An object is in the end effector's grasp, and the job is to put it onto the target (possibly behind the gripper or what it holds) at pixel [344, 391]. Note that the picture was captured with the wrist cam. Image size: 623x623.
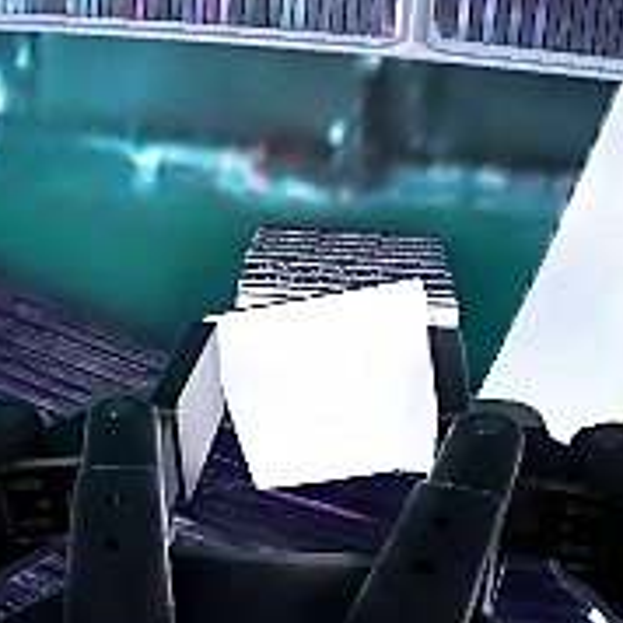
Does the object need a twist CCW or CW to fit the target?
It needs a 14° twist CW.
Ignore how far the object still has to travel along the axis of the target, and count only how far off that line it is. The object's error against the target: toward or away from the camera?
Toward
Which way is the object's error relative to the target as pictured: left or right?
Left
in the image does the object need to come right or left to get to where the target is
right
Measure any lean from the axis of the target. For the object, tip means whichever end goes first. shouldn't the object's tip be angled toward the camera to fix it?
yes
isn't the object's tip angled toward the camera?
no
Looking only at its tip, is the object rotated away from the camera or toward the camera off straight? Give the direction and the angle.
Away from the camera, 5°
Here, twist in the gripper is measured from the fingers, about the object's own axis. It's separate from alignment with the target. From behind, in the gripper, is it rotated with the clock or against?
against
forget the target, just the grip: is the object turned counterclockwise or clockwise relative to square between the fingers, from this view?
counterclockwise
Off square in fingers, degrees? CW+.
-13°
